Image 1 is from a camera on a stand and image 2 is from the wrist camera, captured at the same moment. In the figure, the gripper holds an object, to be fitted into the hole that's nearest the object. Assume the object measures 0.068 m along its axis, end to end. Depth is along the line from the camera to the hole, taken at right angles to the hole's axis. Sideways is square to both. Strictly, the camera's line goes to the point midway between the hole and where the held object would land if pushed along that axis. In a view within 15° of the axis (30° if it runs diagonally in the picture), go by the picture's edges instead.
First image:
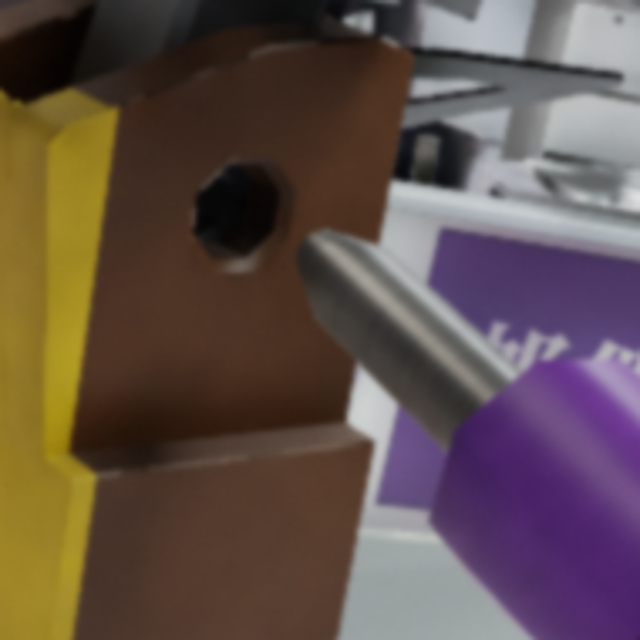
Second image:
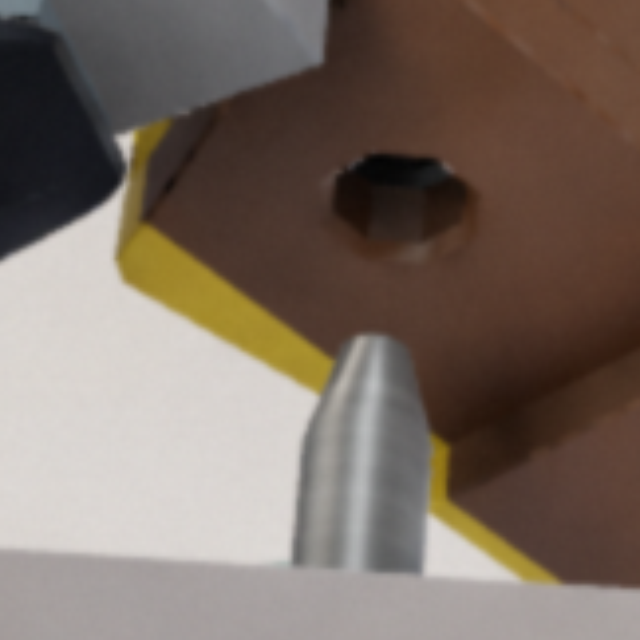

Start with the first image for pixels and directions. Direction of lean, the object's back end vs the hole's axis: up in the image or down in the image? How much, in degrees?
10° down

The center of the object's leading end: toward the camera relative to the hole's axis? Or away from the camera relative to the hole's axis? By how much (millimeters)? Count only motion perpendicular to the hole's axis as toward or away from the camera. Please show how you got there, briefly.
The first image: leading end at (317, 252), hole at (242, 215)
The second image: leading end at (375, 347), hole at (398, 207)
Let g be the gap along the axis, d the offset away from the first image's camera, and s the offset downward in the first image
s ≈ -0.2 mm
In the first image it looks 5.9 mm out along the axis: 0.63 g + 0.77 d = 5.9
In the second image it looks 7.6 mm out along the axis: 0.75 g - 0.24 d + 0.62 s = 7.6
Solving: g = 10.1 mm, d = -0.6 mm
Answer: 0.6 mm toward

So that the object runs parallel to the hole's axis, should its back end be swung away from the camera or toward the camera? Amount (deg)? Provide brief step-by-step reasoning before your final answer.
If it were straight, the object would be seen about 42° from end-on
It's seen about 38° from end-on
Its back end leans 42 - 38 = 4° toward the camera, so its leading end points away from the camera
Answer: 4° away

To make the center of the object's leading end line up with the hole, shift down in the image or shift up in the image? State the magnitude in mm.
0.2 mm down
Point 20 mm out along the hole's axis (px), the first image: (409, 304)
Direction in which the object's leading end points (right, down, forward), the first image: [-0.55, -0.46, 0.70]
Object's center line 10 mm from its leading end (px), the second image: (361, 514)
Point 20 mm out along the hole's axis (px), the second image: (378, 494)
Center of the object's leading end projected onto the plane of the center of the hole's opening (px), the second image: (385, 207)
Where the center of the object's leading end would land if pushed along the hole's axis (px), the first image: (237, 209)
